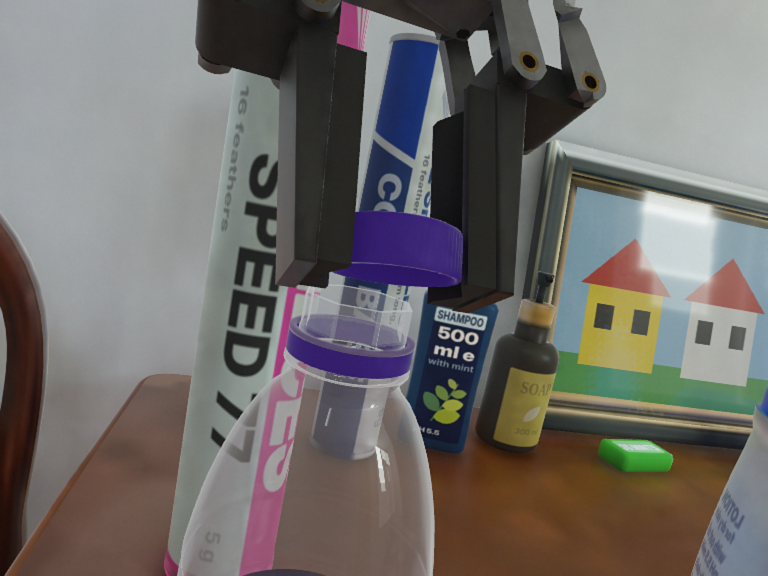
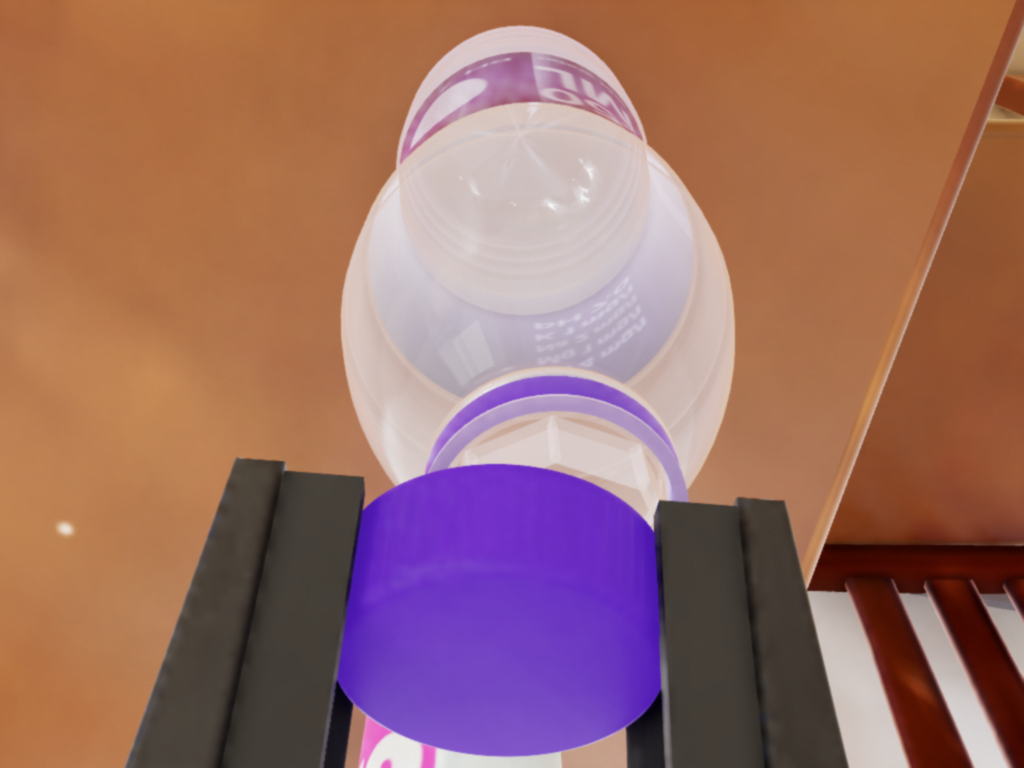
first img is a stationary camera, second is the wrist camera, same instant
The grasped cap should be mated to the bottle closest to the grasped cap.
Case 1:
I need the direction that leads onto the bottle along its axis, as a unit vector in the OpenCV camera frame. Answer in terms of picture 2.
[-0.01, -0.42, 0.91]
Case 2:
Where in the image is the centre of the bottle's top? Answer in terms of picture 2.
(558, 562)
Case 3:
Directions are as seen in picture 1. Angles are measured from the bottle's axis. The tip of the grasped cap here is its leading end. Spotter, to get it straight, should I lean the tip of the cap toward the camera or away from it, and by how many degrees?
Away from the camera, 16.8°
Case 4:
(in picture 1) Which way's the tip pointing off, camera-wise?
Toward the camera.
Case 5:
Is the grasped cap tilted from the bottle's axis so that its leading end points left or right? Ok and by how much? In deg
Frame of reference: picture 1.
Right, 4.6 degrees
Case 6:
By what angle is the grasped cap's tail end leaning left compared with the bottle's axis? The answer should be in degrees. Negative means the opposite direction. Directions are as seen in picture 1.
4.6
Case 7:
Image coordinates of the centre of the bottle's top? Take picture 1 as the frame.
(359, 297)
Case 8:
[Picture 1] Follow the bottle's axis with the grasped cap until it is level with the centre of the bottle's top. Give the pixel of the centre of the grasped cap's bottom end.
(387, 303)
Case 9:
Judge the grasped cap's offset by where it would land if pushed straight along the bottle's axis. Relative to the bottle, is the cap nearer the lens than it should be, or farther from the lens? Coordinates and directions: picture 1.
Nearer
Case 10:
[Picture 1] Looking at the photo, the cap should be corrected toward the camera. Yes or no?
No
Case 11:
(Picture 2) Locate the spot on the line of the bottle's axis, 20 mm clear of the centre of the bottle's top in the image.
(569, 687)
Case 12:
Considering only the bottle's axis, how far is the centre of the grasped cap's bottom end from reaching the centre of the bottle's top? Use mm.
6.9 mm
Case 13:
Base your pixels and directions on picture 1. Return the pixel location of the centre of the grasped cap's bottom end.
(392, 275)
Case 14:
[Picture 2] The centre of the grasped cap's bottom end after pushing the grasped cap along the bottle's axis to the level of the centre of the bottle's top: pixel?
(502, 536)
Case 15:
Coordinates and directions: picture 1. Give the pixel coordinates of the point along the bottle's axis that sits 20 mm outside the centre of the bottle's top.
(375, 216)
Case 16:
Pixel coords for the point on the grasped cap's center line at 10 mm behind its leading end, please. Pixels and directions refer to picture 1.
(397, 235)
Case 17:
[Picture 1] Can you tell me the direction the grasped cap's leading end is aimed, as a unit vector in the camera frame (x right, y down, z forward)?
[-0.11, 0.99, -0.13]
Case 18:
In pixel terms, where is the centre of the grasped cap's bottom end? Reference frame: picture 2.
(502, 573)
